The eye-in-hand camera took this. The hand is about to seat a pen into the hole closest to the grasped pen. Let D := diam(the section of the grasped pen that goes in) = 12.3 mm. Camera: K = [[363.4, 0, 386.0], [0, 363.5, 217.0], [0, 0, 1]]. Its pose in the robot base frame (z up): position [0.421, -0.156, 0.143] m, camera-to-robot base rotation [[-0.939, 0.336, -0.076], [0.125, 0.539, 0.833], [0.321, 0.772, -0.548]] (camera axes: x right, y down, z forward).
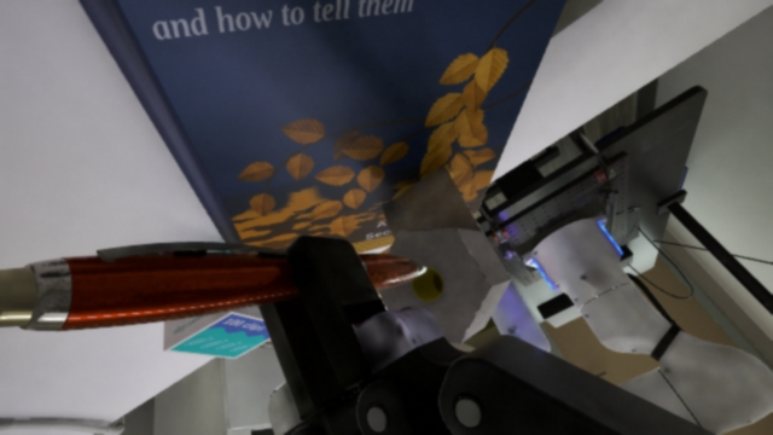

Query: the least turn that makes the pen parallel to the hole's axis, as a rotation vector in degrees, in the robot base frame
[-1, -1, 0]

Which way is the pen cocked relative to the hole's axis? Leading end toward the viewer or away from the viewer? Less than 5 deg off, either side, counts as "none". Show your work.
Leading end at (423, 268)
50 mm back along its center line: (358, 272)
If it were straight, that would be at (359, 275)
The difference has a component of 1.1 px away from the viewer
At about 2.49 px/mm, that's 1.1 / 2.49 = 0.4 mm
Its rear end leans asin(0.4 / 50) = 0° that way
So: none

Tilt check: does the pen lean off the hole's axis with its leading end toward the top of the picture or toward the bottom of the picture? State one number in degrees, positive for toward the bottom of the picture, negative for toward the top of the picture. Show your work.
Leading end at (423, 268)
50 mm back along its center line: (358, 272)
If it were straight, that would be at (359, 275)
The difference has a component of 3.3 px toward the top of the picture
At about 3.05 px/mm, that's 3.3 / 3.05 = 1.1 mm
Its rear end leans asin(1.1 / 50) = 1° that way, so its leading end points toward the bottom of the picture
So: 1

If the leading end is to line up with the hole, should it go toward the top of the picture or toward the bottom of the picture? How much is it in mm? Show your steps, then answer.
Leading end at (423, 268), hole at (427, 284)
Gap along the axis ≈ 14.6 mm
Pushed straight in, it lands at (435, 266)
Its miss has a component of 15.9 px toward the top of the picture
Scale that way ≈ 2.09 px/mm
Offset = 15.9 / 2.09 = 7.6 mm
So: down, 7.6 mm

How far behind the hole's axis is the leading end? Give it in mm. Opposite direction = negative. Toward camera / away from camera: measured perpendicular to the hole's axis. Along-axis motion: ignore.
-6.2

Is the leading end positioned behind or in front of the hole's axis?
in front

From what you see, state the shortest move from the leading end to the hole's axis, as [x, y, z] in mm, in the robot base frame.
[6.6, 5.6, 4.6]

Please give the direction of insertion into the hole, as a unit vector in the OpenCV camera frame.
[0.51, 0.07, 0.86]

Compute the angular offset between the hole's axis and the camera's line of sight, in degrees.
25 deg

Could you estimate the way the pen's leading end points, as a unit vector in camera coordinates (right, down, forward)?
[0.52, 0.09, 0.85]

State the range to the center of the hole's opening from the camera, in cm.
18.1 cm

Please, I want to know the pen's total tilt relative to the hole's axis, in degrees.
1 deg
